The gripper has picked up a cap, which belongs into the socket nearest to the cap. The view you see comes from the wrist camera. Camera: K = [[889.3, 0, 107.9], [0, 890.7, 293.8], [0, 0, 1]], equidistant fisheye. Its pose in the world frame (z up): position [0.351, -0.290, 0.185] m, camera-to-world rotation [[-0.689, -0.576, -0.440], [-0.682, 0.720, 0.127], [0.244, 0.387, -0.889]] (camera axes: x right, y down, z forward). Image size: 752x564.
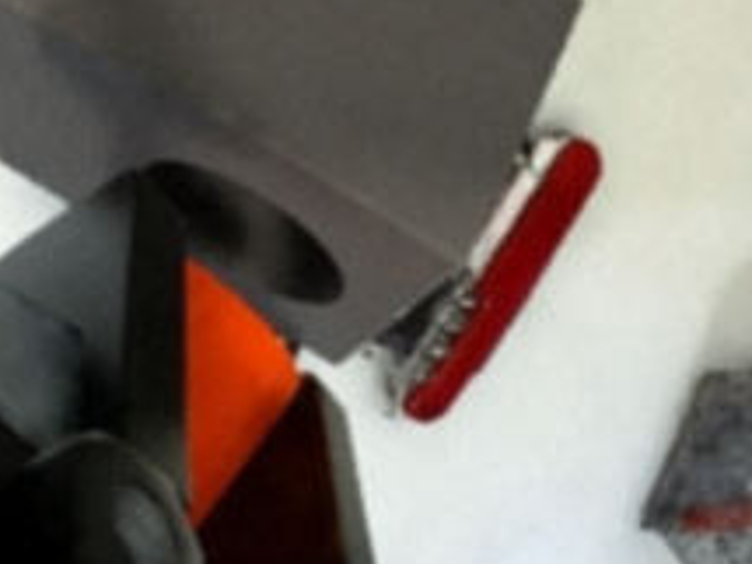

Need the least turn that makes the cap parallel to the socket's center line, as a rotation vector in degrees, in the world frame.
[1, -2, 5]
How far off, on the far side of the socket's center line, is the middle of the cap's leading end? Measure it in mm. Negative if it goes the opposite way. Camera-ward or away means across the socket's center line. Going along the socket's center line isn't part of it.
-9.7
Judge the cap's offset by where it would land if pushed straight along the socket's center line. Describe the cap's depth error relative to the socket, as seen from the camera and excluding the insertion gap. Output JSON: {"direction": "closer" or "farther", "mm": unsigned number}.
{"direction": "closer", "mm": 9.7}
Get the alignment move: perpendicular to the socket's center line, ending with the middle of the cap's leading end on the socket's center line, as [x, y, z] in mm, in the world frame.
[-5.1, 3.0, -7.6]
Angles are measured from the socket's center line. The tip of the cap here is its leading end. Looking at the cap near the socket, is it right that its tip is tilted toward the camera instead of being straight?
No
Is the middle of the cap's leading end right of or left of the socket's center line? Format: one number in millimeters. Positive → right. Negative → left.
0.0
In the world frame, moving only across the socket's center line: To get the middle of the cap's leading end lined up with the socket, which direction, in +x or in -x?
-x
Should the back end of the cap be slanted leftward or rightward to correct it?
It should be slanted rightward.
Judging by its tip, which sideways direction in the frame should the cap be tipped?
Left
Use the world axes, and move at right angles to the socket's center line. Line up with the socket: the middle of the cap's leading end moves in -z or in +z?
-z
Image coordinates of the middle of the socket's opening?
(240, 236)
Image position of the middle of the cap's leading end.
(193, 312)
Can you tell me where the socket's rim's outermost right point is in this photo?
(339, 299)
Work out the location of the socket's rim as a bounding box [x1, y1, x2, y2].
[141, 160, 344, 304]
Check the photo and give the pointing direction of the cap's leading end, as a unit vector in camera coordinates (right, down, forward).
[0.61, -0.76, 0.24]
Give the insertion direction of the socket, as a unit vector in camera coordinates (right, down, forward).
[0.54, -0.81, 0.21]
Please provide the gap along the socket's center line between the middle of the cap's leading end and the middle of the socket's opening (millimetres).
13.5 mm
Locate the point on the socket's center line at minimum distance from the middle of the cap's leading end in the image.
(181, 329)
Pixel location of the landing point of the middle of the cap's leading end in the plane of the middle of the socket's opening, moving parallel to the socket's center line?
(257, 210)
